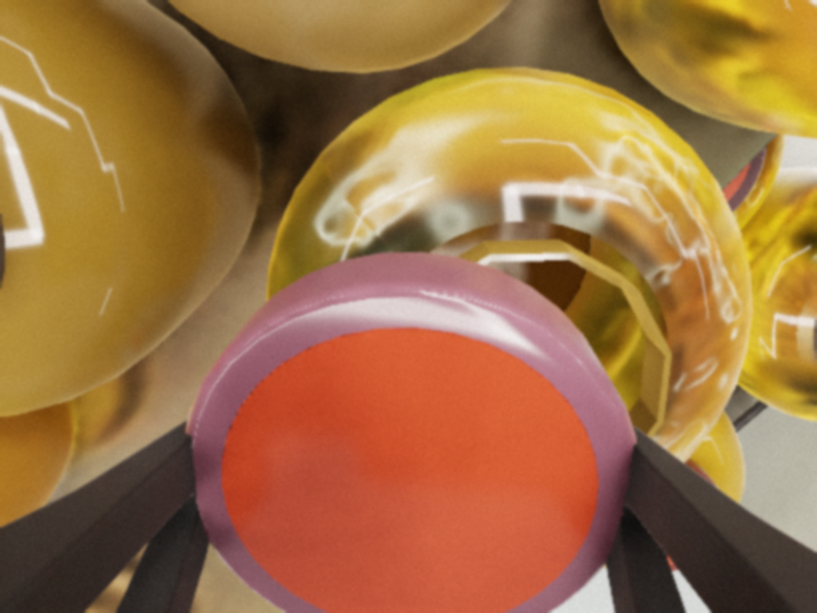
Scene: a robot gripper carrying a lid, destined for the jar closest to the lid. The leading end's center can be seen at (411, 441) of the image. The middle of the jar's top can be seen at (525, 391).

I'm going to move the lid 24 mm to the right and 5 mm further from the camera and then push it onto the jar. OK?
No. Swing the lid's tail end 4° nearer to the camera, pivoting on its leading end. Then make that move, and guide it straight on.
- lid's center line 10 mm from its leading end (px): (409, 476)
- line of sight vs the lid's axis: 36°
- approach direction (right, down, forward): [0.02, -0.33, 0.94]
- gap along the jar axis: 22 mm
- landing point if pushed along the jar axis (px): (412, 386)
